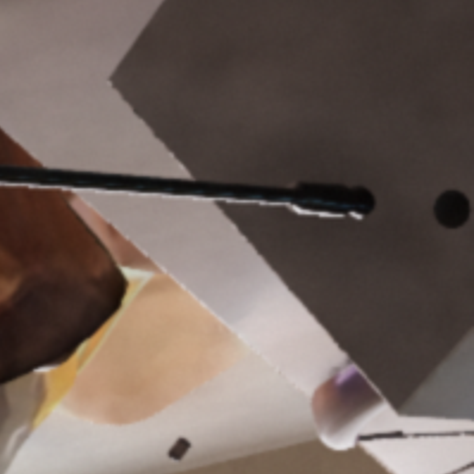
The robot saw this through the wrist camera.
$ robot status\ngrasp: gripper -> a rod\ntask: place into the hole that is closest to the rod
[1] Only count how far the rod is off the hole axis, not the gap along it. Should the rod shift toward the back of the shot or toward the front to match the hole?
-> Toward the front
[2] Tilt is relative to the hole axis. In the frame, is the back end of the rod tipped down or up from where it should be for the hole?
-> down
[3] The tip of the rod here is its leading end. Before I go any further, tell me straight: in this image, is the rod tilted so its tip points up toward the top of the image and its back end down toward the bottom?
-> Yes
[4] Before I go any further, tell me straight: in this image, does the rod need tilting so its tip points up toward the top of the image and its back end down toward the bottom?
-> No
